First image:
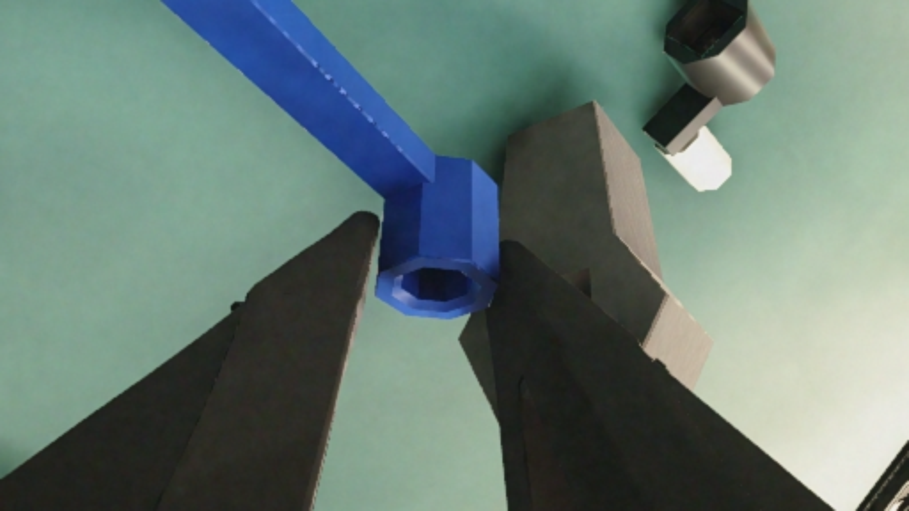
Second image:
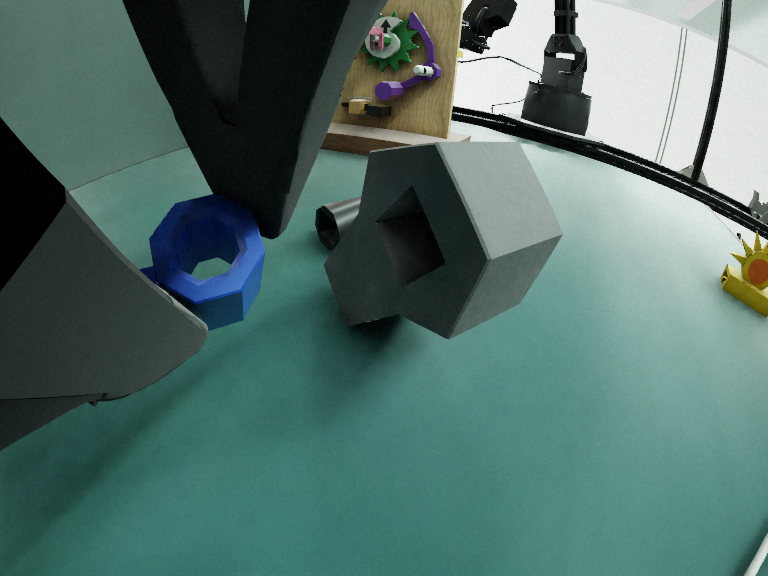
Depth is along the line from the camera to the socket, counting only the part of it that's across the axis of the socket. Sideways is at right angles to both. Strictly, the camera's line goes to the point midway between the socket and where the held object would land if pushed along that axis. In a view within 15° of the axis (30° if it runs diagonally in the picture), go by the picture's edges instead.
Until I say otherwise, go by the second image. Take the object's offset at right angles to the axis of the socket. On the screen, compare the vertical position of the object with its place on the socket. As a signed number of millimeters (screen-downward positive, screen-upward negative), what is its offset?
-5 mm
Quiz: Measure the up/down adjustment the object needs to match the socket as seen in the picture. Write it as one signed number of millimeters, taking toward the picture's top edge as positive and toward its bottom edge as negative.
-5 mm
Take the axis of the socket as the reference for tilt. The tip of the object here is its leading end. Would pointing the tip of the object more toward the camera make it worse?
Yes
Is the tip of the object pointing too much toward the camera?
Yes
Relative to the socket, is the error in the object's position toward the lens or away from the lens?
Toward the lens
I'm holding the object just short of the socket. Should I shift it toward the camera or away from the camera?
I should shift it away from the camera.
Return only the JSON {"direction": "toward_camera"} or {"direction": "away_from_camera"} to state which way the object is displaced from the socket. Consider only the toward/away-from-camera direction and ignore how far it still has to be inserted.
{"direction": "toward_camera"}
